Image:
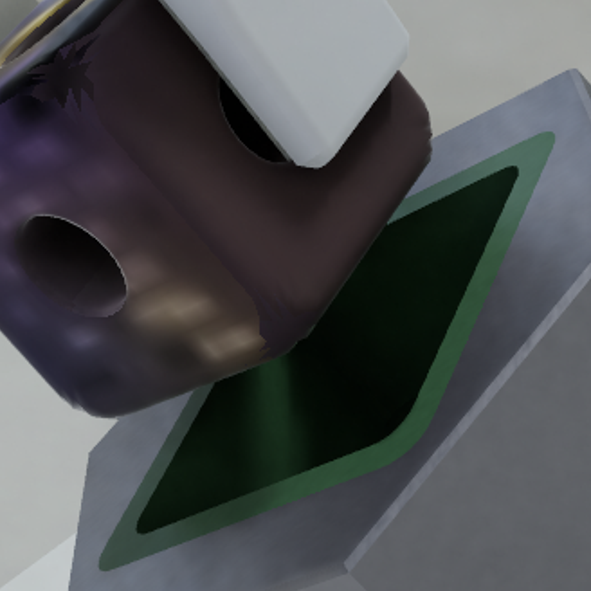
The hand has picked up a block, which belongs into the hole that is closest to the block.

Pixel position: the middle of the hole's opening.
(328, 347)
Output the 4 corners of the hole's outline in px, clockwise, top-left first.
(272, 279), (526, 156), (400, 434), (125, 541)
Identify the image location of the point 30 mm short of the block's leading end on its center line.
(78, 57)
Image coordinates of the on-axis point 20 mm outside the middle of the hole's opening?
(191, 203)
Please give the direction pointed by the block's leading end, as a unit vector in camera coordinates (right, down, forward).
[0.62, 0.76, 0.21]
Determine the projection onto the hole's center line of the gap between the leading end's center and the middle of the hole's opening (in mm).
6.5 mm
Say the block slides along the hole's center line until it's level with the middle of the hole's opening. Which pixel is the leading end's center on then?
(318, 331)
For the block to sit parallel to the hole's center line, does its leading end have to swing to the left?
no
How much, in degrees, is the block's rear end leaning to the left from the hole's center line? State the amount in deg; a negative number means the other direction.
-3
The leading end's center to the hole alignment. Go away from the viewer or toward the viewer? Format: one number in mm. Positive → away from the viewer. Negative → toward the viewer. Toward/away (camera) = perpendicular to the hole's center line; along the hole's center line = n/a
-5.3
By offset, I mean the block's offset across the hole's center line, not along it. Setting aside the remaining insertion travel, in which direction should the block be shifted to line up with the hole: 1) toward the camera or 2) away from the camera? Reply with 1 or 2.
1
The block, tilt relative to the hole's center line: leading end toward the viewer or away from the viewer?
toward
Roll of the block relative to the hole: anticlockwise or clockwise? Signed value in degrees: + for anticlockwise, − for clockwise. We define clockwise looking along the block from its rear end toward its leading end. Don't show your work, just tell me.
-5
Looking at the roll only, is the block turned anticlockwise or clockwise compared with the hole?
clockwise
